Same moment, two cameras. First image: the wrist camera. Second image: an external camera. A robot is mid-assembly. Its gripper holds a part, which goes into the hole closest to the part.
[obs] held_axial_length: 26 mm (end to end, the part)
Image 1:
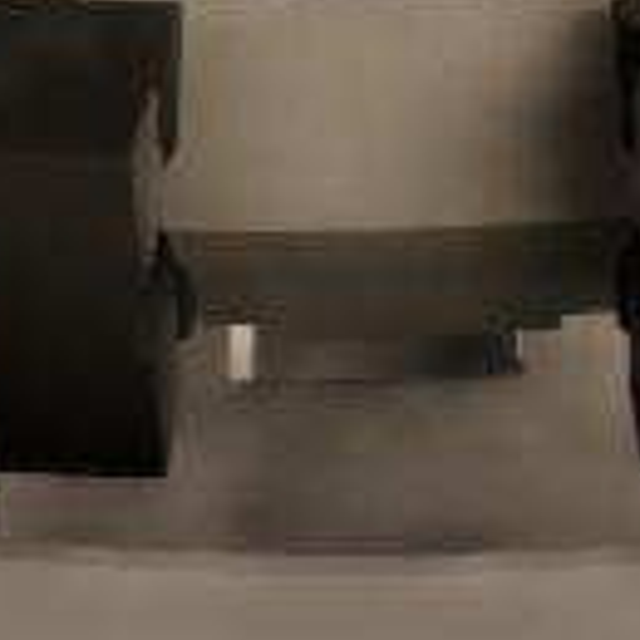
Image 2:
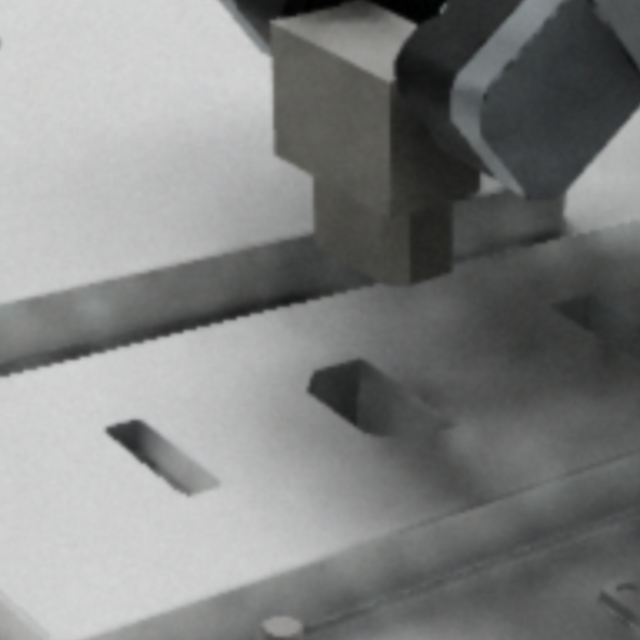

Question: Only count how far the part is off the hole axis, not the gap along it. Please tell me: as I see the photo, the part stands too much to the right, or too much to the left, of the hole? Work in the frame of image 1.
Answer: Too much to the right
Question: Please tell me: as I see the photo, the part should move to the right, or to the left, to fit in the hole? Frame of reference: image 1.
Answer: To the left
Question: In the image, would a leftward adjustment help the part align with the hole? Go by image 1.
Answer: Yes
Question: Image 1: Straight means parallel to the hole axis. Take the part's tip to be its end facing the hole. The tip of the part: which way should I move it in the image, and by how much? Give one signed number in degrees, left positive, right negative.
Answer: -1.7°
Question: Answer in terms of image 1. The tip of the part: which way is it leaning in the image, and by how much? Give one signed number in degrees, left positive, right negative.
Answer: 1.7°
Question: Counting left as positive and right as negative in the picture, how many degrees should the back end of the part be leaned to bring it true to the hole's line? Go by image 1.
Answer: 1.7°
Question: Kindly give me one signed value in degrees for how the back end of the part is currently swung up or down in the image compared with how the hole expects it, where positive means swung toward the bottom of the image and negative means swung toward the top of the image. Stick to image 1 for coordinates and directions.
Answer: -4.2°
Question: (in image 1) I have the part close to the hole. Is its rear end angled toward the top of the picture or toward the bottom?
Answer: Top
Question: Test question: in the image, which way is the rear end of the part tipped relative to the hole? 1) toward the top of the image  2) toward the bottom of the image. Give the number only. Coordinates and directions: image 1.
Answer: 1
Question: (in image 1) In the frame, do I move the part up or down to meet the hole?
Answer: up
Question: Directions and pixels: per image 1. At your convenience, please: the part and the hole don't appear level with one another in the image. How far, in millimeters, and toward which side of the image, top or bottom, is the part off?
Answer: Toward the bottom, 1.4 mm
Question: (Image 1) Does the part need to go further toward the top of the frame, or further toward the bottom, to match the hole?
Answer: Further toward the top
